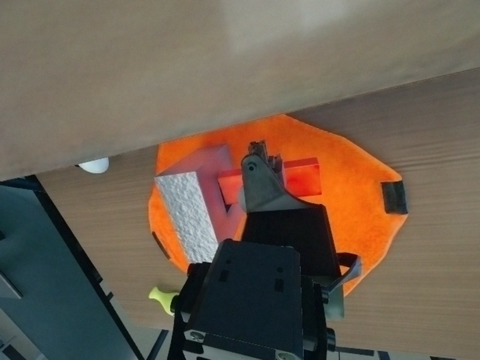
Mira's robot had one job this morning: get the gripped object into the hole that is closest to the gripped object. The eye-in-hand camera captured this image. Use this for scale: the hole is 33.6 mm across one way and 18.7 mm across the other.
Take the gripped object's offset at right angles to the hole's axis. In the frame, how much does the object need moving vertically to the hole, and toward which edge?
5.8 mm, toward the bottom edge
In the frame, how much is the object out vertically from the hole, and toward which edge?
5.8 mm, toward the top edge
